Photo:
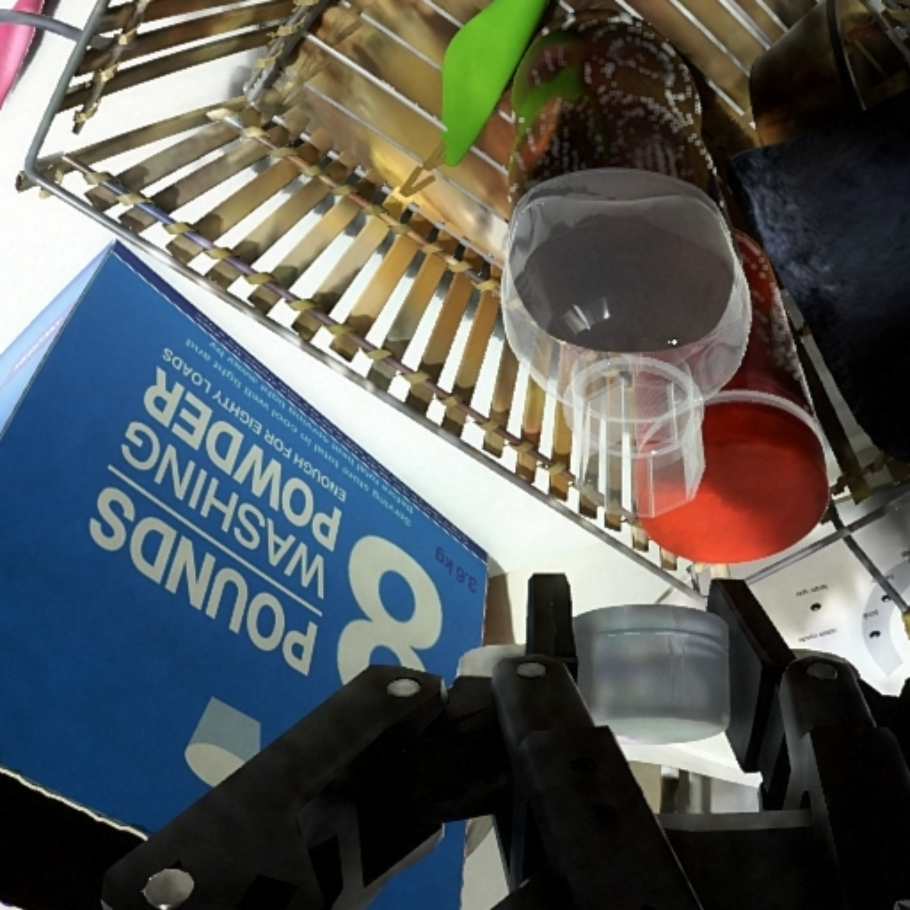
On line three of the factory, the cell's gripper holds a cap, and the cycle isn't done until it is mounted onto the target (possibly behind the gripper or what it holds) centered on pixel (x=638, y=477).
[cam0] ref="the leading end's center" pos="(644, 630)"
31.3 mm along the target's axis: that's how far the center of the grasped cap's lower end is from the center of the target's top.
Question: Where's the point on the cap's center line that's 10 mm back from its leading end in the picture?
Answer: (645, 682)

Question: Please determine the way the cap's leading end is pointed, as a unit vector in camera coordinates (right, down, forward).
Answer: [0.05, -0.90, 0.43]

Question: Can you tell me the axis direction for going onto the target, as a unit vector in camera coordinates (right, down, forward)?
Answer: [0.08, -0.77, 0.63]

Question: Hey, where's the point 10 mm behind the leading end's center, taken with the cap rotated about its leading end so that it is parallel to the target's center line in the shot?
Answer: (645, 678)

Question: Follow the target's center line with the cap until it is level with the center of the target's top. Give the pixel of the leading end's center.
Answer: (641, 500)

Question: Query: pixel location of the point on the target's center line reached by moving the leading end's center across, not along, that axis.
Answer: (642, 609)

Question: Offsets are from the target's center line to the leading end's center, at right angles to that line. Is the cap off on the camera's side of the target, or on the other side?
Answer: the other side

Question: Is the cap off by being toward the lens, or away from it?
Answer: Away from the lens, 7 mm.

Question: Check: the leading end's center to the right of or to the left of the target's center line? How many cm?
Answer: 0.0 cm

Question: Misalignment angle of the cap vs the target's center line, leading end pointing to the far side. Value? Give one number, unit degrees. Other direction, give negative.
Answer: -14

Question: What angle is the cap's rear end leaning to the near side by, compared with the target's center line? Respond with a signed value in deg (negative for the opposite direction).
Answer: -14
